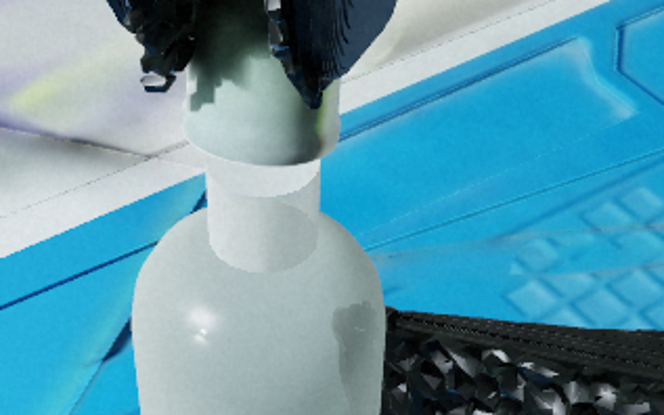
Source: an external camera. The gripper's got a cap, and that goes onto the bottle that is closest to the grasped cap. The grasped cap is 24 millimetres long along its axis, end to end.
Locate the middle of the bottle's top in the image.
[263, 159]
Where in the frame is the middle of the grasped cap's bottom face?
[260, 130]
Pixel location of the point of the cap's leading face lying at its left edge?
[179, 125]
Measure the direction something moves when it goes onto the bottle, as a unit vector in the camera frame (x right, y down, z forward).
[0.00, 0.61, 0.80]
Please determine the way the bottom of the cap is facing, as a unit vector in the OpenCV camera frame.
[-0.08, 0.75, 0.66]
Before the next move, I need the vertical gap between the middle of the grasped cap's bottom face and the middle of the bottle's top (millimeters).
3.2
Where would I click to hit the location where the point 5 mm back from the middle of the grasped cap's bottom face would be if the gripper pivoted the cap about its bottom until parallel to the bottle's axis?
[259, 84]
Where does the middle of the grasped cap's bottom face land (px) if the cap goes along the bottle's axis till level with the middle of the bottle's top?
[260, 159]
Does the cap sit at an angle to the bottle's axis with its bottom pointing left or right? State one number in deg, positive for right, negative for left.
-5
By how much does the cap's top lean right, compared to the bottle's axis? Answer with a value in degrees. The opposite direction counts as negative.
5
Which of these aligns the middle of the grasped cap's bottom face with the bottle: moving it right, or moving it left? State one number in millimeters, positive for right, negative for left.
0.2
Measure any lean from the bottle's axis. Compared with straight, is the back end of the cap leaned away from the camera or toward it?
Away from the camera
